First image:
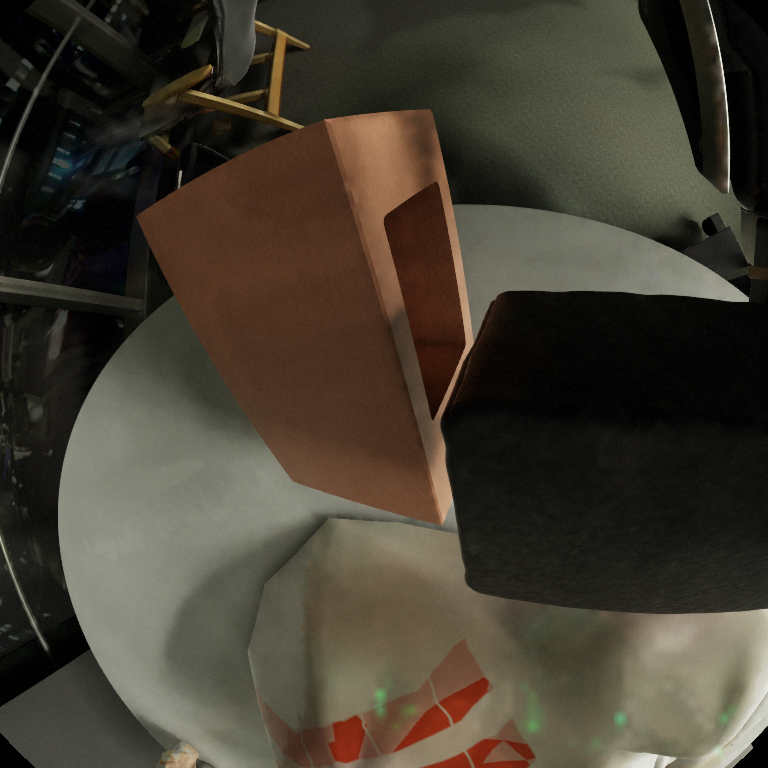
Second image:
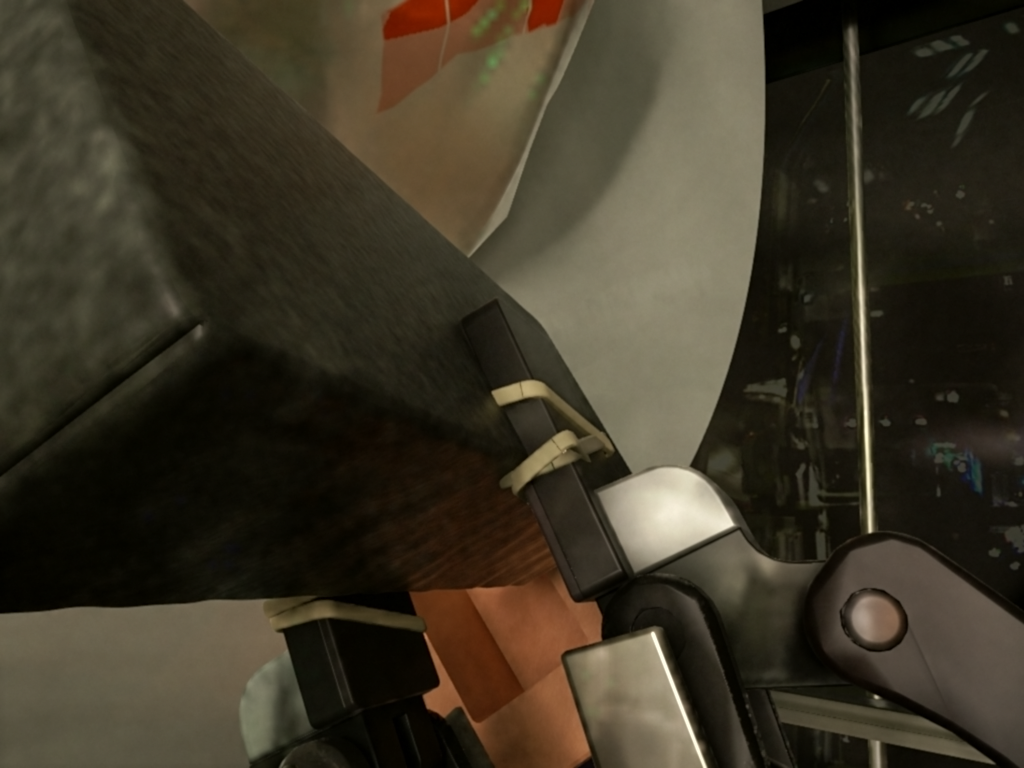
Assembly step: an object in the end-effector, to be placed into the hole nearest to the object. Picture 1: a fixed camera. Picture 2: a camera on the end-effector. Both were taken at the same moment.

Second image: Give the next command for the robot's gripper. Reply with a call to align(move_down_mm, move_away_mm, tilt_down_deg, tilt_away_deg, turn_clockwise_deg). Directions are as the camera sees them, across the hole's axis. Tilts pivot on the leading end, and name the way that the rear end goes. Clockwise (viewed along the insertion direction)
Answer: align(33.1, 11.5, -3, 0, -6)

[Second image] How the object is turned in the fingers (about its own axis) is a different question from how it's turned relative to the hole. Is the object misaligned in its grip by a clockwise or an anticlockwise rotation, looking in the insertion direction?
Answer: Anticlockwise

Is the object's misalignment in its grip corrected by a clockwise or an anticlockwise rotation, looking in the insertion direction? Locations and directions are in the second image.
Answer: Clockwise

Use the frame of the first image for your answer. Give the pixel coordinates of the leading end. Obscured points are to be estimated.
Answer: [478, 455]

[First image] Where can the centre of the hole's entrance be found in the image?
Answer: [437, 298]

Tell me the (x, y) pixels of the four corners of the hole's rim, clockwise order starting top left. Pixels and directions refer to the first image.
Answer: [381, 217], [437, 179], [466, 345], [432, 423]

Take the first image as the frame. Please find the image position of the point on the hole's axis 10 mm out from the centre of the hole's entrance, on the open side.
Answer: [479, 299]

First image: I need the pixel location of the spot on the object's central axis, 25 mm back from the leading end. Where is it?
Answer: [621, 469]

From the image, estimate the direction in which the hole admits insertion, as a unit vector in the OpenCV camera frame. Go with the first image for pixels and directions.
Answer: [-0.88, -0.10, 0.47]

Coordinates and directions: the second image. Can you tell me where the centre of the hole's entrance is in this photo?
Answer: [476, 589]

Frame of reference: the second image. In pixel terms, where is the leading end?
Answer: [535, 450]

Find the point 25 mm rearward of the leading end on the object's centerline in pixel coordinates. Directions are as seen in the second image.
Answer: [490, 431]

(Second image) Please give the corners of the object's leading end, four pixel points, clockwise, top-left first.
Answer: [433, 404], [545, 327], [652, 503], [524, 582]

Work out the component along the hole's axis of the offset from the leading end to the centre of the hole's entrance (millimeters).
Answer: 16.6

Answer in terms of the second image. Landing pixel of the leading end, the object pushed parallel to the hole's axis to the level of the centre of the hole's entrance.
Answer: [558, 463]

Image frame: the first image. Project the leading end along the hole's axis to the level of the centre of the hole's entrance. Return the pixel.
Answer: [393, 440]

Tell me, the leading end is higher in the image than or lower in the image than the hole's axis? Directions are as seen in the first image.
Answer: lower

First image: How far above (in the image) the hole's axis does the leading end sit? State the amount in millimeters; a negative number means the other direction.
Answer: -30.4
